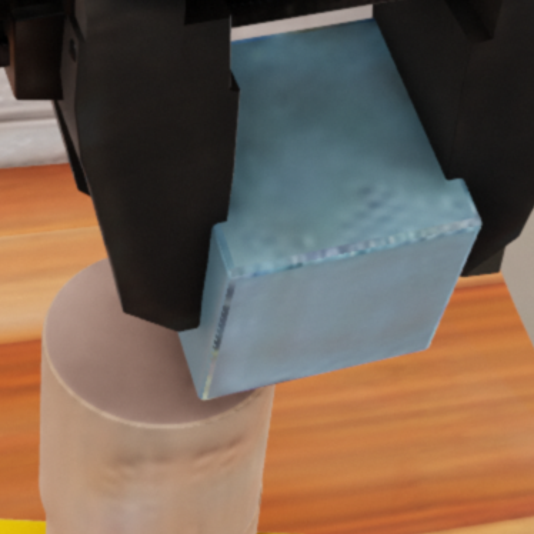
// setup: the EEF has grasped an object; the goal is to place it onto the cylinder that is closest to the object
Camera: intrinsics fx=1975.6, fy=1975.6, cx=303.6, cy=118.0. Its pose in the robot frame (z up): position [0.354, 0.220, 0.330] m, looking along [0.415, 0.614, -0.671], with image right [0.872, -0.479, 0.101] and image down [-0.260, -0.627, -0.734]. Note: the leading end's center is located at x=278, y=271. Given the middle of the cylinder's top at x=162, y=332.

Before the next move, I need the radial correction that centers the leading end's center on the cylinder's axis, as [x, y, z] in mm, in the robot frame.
[-13.8, 3.0, 0.0]
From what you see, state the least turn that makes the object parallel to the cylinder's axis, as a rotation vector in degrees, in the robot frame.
[-11, 3, 0]
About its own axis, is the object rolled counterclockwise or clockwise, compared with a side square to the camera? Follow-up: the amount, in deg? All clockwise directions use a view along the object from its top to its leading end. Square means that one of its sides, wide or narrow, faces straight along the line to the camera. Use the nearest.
counterclockwise, 29.9°
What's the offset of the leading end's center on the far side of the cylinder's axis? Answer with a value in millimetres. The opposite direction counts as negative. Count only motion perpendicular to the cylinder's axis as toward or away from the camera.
4.7
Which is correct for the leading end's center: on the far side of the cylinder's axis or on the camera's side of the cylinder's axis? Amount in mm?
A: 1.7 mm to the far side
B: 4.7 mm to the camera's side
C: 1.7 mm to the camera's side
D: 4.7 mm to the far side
D
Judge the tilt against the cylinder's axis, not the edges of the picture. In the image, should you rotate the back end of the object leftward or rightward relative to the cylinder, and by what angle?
Leftward, 3.3°
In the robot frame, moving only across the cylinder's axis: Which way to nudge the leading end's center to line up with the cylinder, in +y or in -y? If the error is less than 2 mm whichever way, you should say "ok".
+y
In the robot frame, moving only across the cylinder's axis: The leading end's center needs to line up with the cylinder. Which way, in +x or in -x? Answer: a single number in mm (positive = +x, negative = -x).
-13.8
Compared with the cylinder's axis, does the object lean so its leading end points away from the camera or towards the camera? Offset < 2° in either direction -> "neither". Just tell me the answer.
away
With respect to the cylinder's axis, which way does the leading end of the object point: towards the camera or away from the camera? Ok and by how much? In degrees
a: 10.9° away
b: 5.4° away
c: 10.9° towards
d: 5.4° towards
a
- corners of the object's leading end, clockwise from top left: x=131, y=191, x=350, y=151, x=431, y=353, x=198, y=404
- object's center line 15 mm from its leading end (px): x=296, y=203
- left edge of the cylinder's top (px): x=41, y=319
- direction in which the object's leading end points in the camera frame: [-0.15, 0.59, 0.80]
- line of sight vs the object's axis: 32.8°
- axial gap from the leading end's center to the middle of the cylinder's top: 8.0 mm
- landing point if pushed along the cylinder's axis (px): x=272, y=315
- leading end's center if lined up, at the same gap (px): x=165, y=288
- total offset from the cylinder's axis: 14.1 mm
